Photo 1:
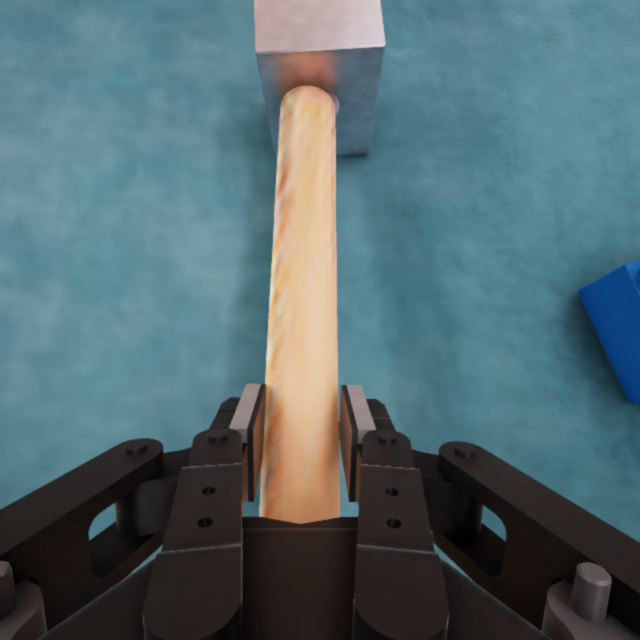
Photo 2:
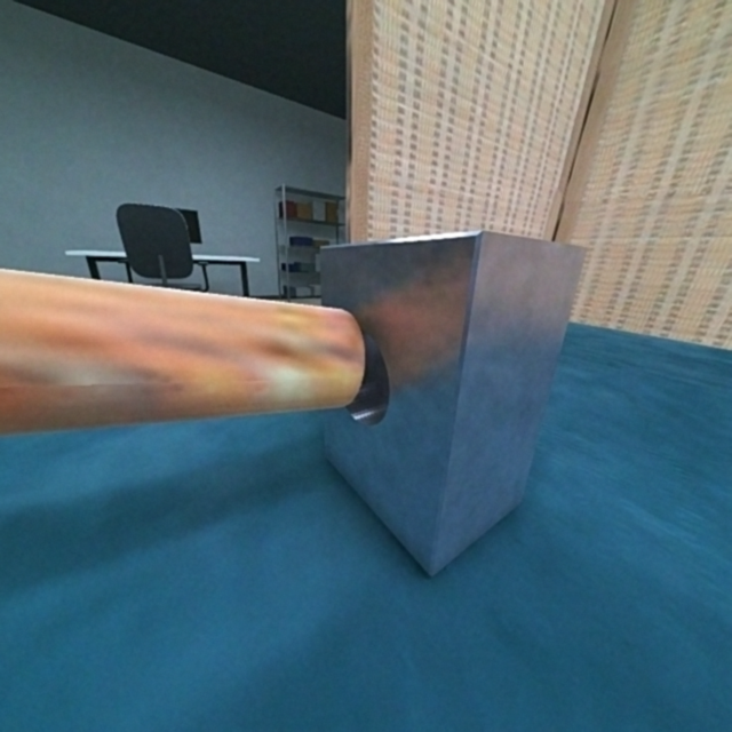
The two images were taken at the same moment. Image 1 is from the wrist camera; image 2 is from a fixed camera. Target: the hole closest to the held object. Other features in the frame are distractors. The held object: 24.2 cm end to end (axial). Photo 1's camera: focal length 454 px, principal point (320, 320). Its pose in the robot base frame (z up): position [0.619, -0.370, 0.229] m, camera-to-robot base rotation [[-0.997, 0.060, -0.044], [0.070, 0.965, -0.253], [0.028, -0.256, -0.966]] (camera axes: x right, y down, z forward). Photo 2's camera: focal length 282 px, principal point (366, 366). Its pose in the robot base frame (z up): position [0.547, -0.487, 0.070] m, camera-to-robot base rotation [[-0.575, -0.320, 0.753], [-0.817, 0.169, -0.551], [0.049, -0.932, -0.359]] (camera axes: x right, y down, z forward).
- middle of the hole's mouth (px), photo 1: (311, 108)
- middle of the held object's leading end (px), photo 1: (307, 107)
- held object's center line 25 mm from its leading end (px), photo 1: (307, 147)
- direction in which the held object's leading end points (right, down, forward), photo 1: [0.00, -0.92, 0.40]
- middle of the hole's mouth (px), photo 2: (357, 377)
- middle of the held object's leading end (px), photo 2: (341, 359)
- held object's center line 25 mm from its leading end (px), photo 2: (241, 357)
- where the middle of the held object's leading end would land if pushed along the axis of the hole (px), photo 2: (354, 356)
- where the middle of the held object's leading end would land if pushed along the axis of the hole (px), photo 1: (307, 100)
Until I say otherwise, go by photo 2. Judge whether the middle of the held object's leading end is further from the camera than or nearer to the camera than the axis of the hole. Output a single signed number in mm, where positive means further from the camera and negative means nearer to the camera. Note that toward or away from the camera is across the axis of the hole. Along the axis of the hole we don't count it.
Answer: -1
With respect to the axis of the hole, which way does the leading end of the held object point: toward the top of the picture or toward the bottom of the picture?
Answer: down
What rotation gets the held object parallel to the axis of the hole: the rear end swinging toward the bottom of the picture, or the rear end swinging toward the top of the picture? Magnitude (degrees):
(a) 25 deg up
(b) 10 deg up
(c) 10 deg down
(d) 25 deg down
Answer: c
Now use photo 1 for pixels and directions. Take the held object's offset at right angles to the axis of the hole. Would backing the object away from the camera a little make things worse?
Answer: No
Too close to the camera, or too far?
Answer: Too close.
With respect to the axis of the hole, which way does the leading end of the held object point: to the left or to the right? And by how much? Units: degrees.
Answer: 4 deg right
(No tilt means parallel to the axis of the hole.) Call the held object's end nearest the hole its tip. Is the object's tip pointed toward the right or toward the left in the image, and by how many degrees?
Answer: Toward the right, 4°
